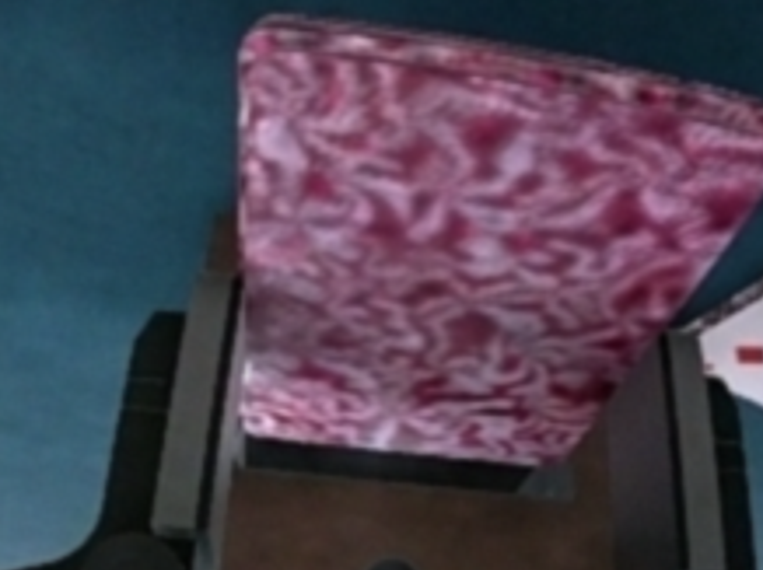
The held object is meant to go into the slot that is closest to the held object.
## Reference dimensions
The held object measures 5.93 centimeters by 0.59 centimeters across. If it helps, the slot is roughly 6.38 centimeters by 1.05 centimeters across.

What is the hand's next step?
Move the held object 2.8 mm away from the camera. Then guide it straight in.
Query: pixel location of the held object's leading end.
(405, 437)
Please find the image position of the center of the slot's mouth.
(398, 457)
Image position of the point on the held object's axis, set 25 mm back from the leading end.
(428, 369)
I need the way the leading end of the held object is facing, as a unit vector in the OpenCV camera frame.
[-0.15, 0.40, 0.90]
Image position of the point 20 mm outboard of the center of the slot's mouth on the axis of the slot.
(415, 412)
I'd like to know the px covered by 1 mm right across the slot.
5.1
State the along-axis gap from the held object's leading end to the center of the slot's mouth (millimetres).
15.0
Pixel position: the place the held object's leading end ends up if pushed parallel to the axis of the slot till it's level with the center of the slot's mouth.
(392, 469)
